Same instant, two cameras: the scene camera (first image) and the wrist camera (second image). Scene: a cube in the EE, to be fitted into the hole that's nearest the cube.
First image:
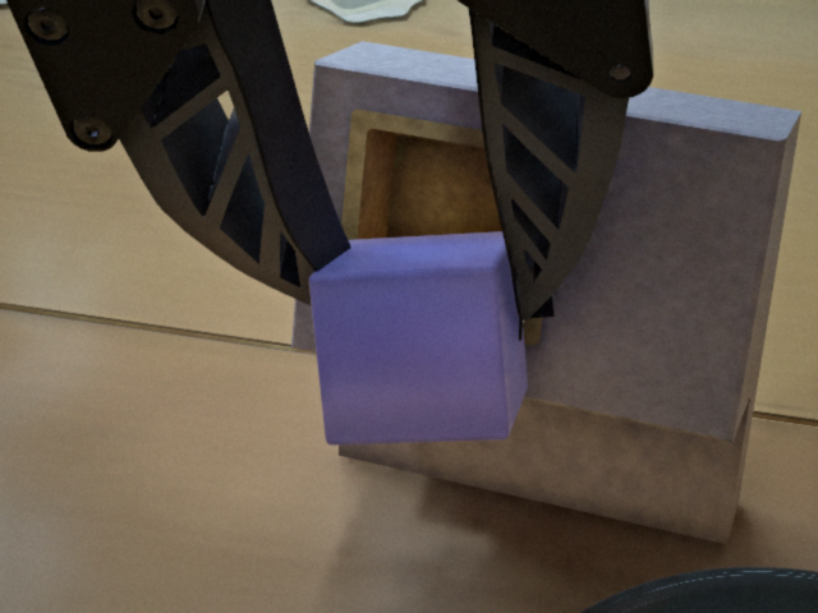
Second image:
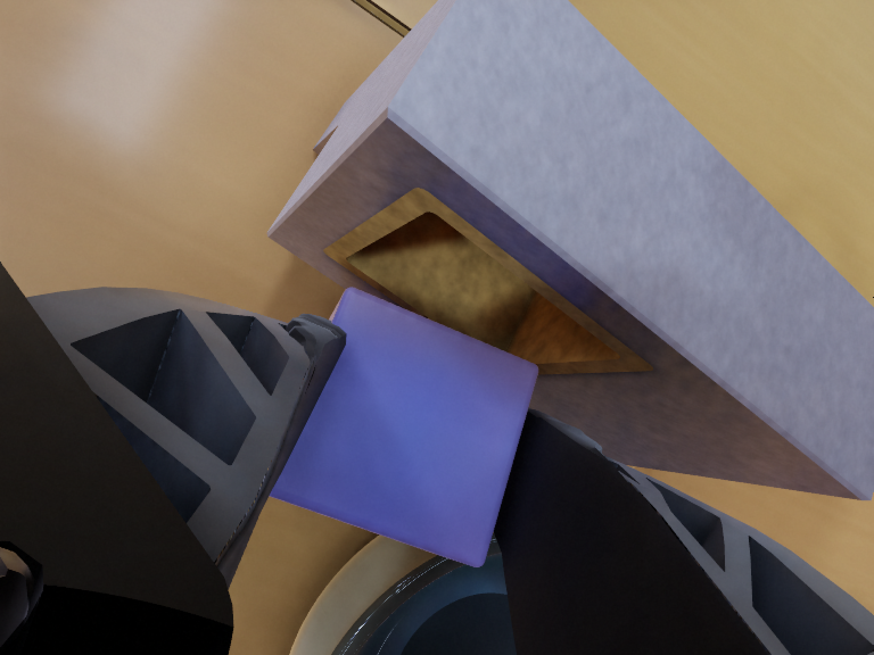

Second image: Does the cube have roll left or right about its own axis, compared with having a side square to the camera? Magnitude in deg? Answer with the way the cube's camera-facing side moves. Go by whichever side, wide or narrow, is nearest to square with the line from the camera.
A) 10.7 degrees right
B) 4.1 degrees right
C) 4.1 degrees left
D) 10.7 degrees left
A
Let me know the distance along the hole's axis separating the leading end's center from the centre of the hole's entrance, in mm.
5 mm
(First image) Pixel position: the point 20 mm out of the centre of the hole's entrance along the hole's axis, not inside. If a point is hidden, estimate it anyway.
(409, 257)
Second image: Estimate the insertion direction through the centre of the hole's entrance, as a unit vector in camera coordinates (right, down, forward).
[0.45, -0.84, 0.31]
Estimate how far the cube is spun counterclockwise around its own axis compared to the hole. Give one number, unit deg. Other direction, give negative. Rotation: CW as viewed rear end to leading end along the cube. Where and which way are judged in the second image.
12.0
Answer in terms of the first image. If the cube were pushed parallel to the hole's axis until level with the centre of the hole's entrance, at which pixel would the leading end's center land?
(445, 306)
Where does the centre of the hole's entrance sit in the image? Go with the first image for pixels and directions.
(445, 227)
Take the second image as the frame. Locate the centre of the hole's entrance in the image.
(471, 304)
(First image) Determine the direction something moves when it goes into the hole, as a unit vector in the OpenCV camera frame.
[0.31, -0.28, 0.91]
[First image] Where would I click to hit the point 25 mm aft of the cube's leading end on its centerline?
(412, 352)
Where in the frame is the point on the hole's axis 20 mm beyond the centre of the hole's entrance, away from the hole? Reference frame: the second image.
(404, 431)
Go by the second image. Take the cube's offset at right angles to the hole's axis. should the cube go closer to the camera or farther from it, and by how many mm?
closer to the camera, 14 mm
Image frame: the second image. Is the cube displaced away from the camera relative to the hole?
Yes
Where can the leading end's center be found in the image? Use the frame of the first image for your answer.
(437, 314)
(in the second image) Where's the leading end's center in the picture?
(421, 346)
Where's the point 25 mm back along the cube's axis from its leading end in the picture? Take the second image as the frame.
(366, 501)
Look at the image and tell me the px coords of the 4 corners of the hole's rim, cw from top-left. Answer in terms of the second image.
(343, 259), (430, 209), (624, 358), (498, 366)
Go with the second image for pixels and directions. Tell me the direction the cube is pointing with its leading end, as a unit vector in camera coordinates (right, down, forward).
[0.31, -0.89, 0.32]
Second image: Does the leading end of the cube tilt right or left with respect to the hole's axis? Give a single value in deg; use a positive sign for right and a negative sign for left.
-8.5
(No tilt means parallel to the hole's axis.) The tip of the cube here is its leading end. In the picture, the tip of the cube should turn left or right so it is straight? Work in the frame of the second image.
right
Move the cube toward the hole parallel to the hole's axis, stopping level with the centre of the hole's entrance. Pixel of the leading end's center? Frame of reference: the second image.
(435, 320)
